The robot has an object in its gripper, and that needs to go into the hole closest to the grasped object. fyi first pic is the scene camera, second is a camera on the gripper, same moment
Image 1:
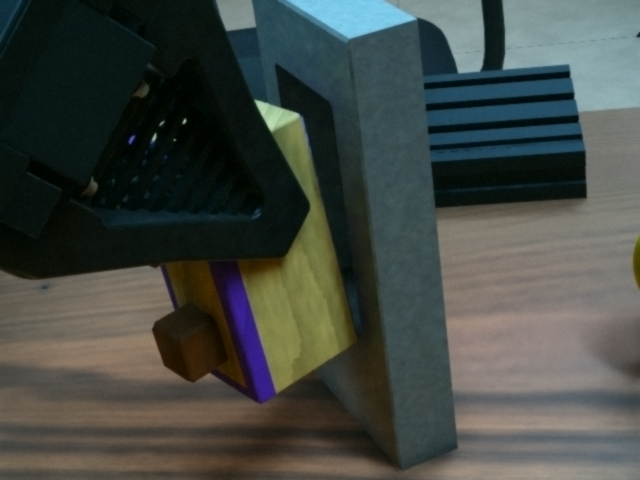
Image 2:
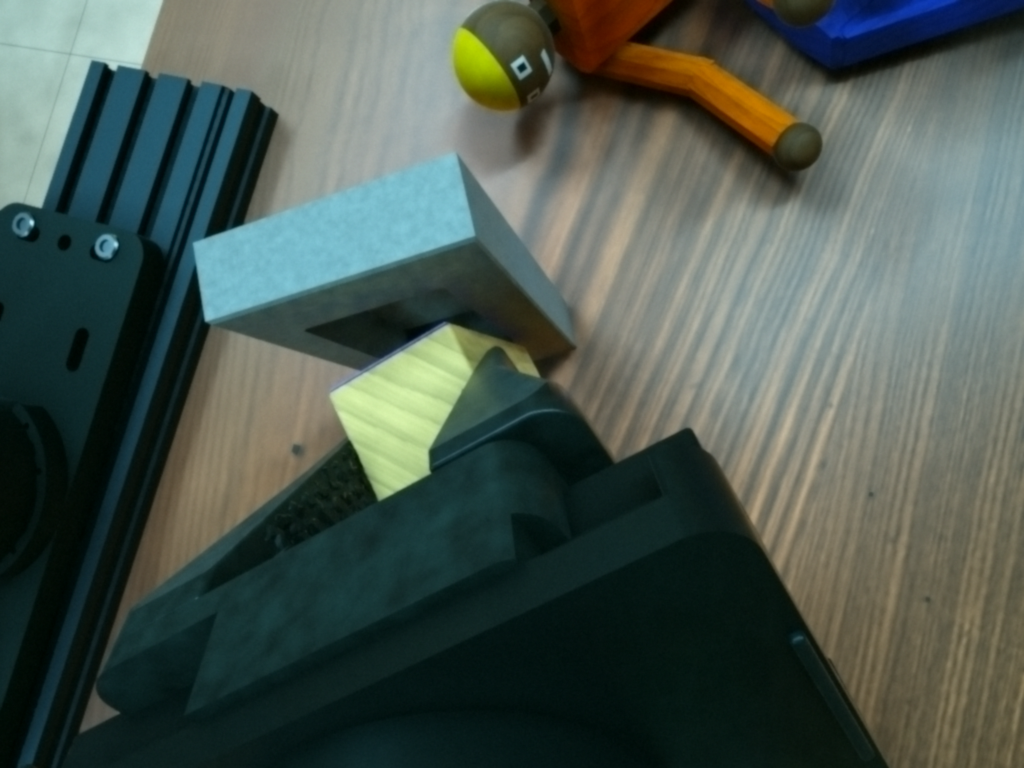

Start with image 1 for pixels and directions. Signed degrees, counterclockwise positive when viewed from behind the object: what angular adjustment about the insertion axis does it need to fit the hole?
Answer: -3
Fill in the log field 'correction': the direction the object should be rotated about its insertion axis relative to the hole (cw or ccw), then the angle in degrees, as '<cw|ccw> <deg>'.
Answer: cw 3
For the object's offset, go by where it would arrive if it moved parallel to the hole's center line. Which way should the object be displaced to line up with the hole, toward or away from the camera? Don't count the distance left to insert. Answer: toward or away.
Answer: away
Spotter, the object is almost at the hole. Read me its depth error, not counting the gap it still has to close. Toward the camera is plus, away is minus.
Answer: +1.2 mm
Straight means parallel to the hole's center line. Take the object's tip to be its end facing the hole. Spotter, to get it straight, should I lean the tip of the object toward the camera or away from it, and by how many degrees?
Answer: Toward the camera, 10°
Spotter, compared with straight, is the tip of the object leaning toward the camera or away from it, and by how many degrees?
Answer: Away from the camera, 10°
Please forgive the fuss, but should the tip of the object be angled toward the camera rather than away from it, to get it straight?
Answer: Yes
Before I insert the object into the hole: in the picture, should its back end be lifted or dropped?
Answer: Lifted
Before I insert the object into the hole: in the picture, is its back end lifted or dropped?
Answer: Dropped
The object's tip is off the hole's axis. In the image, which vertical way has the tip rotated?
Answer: Up
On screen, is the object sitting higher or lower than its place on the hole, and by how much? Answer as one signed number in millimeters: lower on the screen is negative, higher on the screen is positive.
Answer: -1.5 mm
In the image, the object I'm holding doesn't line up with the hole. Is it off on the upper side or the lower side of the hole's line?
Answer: lower
